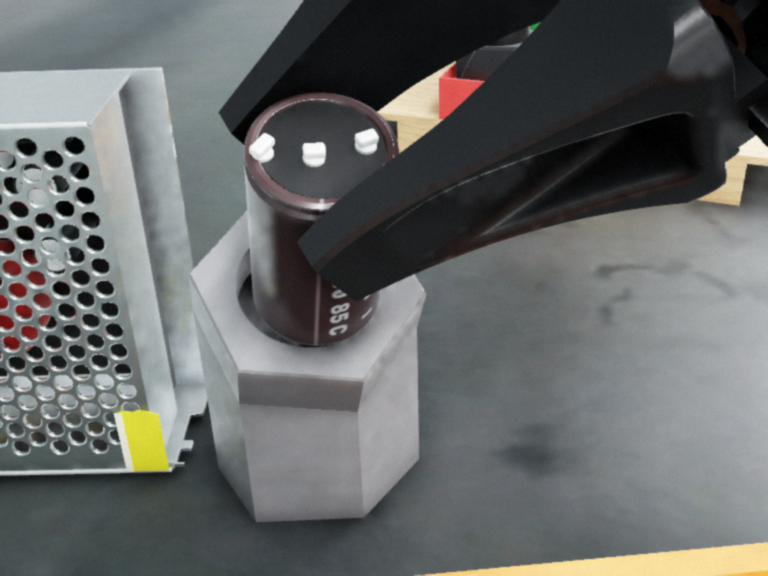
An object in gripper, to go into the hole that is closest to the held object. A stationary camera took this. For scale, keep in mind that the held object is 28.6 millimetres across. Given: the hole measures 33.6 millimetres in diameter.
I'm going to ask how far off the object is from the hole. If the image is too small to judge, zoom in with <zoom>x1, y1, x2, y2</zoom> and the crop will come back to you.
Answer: <zoom>90, 70, 480, 460</zoom>
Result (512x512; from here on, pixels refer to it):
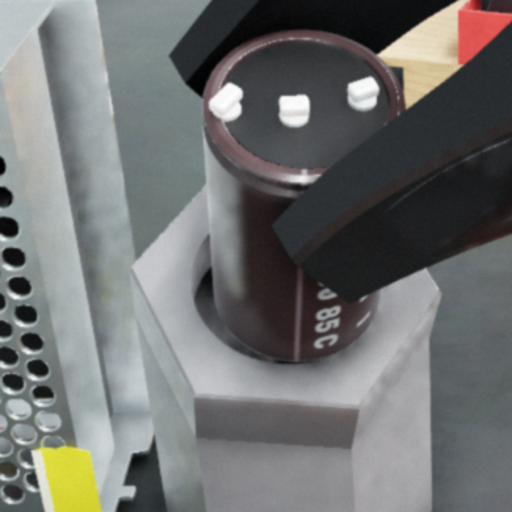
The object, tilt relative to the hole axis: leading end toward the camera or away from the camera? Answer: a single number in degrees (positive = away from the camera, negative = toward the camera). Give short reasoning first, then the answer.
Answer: If it were straight, the object would be seen about 31° from end-on
It's seen about 32° from end-on
Its tail end leans 32 - 31 = 1° away from the camera, so its leading end points toward the camera
=> -1
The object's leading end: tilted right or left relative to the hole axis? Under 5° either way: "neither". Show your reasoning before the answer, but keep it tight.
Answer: Leading end at (297, 293)
50 mm back along its center line: (305, 100)
If it were straight, that would be at (313, 106)
The difference has a component of 8.9 px left
At about 7.22 px/mm, that's 8.9 / 7.22 = 1.2 mm
Its tail end leans asin(1.2 / 50) = 1° that way, so its leading end points right
=> neither
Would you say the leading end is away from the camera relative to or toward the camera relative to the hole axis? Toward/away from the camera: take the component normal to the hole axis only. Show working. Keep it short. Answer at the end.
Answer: Leading end at (297, 293), hole at (287, 279)
Gap along the axis ≈ 1.8 mm
Pushed straight in, it lands at (296, 298)
Its miss has a component of 18.1 px toward the camera
Scale that way ≈ 4.86 px/mm
Offset = 18.1 / 4.86 = 3.7 mm
=> Toward
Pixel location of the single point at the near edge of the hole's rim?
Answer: (280, 363)
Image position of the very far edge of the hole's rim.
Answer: (293, 202)
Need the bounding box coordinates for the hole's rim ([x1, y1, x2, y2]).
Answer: [190, 202, 381, 363]
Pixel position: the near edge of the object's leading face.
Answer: (291, 364)
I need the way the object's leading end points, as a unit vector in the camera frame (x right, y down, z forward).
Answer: [-0.08, 0.54, 0.84]
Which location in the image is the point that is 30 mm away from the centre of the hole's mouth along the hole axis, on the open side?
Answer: (294, 177)
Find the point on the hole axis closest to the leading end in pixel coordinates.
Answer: (287, 274)
